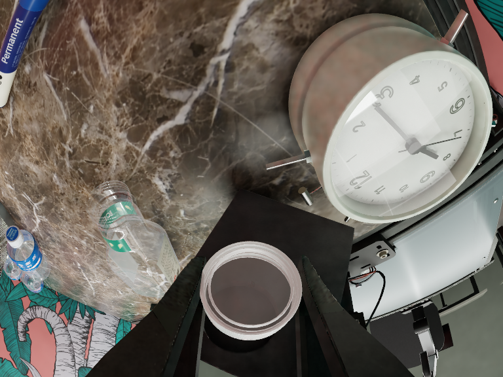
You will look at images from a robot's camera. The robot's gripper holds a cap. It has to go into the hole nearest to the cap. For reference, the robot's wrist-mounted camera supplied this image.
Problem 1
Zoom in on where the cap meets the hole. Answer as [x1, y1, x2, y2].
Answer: [150, 197, 330, 377]
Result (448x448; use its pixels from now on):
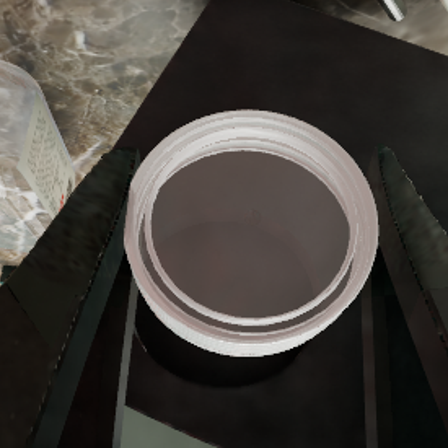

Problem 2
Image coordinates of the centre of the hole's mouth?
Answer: [223, 294]

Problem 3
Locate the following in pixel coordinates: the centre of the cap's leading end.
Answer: [246, 245]

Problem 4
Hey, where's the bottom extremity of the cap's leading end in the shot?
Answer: [245, 356]

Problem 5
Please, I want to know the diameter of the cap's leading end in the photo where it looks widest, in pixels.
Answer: 228 px

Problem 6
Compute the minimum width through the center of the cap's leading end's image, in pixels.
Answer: 209 px

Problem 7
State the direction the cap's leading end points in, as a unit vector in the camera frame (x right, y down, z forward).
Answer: [-0.07, 0.69, 0.72]

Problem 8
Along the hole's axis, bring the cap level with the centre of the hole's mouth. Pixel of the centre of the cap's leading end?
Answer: [240, 282]

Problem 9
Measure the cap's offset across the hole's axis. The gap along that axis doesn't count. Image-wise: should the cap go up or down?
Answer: Down

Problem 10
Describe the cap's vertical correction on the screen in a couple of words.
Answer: Move it down

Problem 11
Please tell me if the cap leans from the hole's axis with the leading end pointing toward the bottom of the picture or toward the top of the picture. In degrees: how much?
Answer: Up, 0.9 deg
